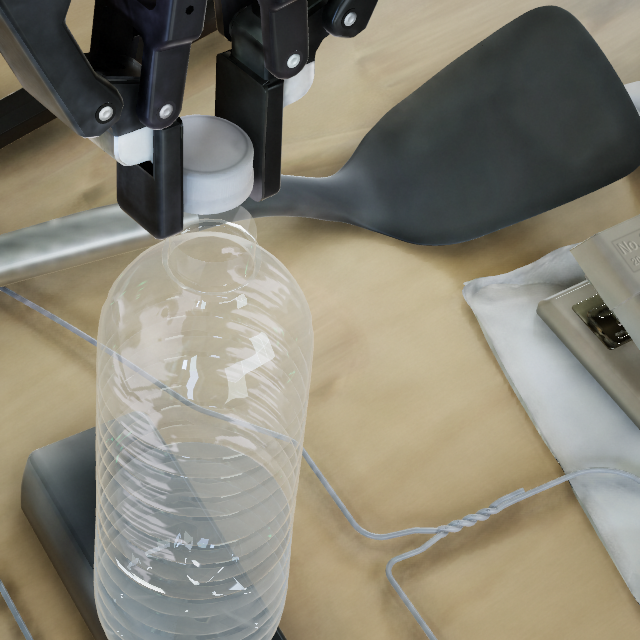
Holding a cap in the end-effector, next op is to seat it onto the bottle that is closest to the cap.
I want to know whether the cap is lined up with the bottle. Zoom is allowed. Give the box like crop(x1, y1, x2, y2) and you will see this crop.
crop(100, 90, 350, 340)
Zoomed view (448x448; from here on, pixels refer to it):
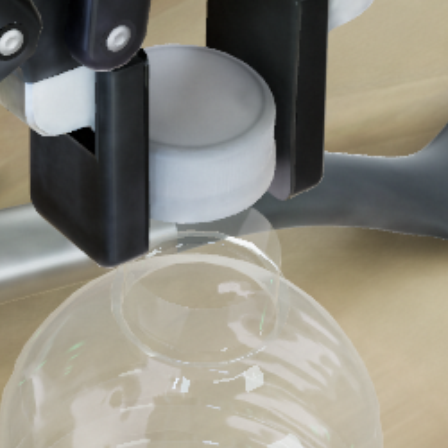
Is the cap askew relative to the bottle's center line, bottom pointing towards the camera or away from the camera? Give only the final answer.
Towards
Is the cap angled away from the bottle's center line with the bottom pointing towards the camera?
Yes
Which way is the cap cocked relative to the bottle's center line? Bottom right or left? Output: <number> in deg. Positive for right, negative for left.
-1
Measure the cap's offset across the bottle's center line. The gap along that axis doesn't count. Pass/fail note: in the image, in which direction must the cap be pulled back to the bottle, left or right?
Right
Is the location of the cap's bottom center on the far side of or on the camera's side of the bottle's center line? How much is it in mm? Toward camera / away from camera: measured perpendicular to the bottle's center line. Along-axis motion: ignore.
0 mm
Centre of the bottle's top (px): (199, 292)
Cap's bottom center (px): (178, 161)
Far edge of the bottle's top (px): (203, 225)
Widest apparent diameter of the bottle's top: 180 px
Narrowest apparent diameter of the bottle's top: 134 px
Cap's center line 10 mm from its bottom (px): (182, 108)
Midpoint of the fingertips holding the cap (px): (173, 200)
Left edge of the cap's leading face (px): (82, 154)
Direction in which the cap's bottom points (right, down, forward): [-0.10, 0.73, 0.68]
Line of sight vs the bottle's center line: 42 degrees
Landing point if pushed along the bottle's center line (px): (172, 289)
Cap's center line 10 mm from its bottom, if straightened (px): (181, 114)
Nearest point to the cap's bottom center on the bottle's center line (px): (207, 165)
